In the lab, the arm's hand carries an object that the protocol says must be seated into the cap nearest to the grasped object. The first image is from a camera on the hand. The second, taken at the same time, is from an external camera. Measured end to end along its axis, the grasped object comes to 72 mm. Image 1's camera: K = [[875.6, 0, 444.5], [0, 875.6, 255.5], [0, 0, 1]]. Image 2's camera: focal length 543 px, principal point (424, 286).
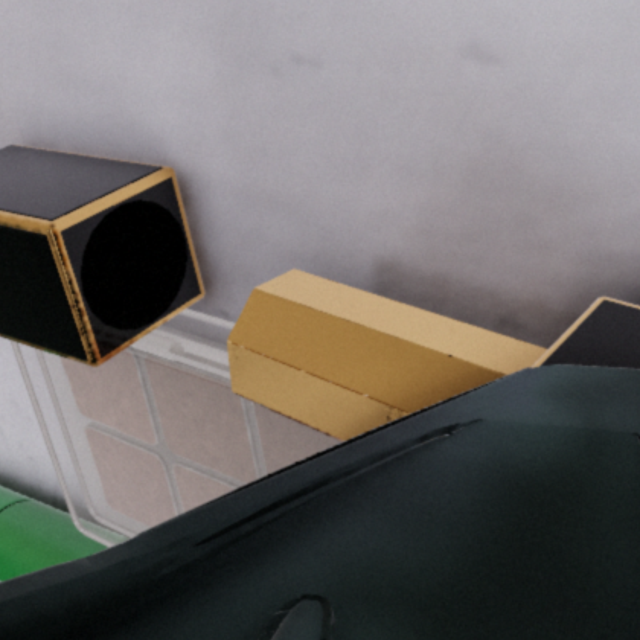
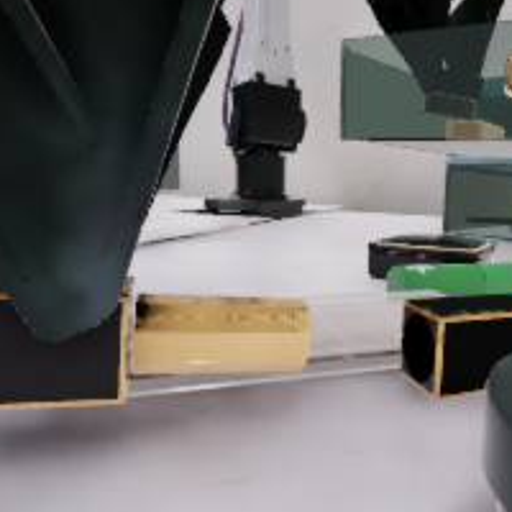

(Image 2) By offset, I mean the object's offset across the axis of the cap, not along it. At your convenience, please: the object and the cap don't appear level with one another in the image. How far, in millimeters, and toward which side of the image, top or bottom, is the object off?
Toward the top, 6.1 mm
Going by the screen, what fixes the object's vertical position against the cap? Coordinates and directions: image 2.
Bring it lower
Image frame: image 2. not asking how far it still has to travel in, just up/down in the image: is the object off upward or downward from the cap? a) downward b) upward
b
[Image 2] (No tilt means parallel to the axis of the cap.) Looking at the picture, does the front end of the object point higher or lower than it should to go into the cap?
lower
